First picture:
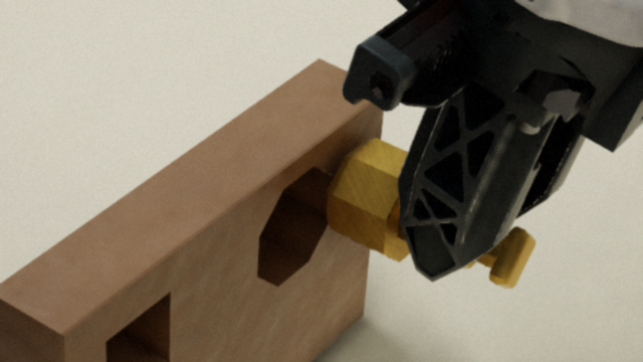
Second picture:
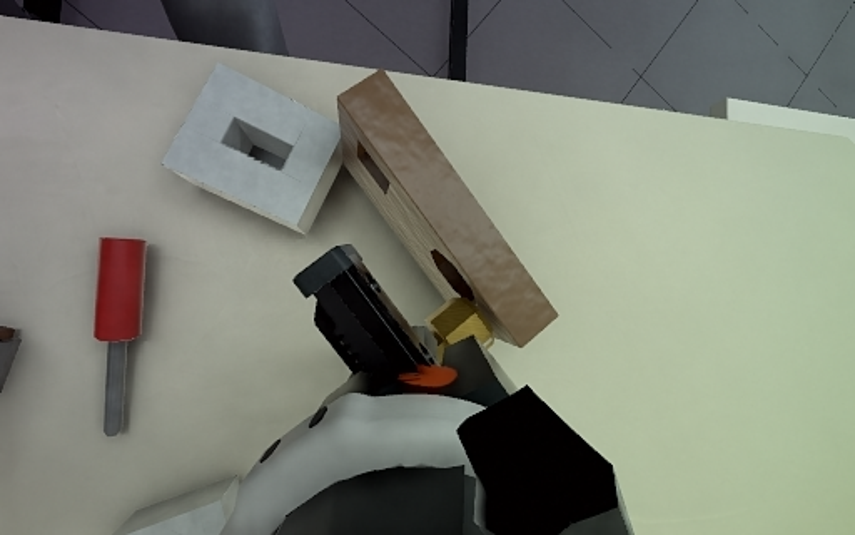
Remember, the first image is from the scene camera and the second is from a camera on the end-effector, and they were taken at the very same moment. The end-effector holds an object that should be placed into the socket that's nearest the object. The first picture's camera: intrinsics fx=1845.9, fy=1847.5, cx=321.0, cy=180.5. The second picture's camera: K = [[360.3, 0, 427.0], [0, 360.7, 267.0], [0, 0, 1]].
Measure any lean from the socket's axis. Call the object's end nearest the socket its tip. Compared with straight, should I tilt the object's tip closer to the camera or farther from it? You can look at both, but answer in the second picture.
Closer to the camera.
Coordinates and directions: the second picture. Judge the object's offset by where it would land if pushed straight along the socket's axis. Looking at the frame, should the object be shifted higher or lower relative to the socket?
Higher
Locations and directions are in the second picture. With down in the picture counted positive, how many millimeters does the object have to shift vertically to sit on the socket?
-21 mm
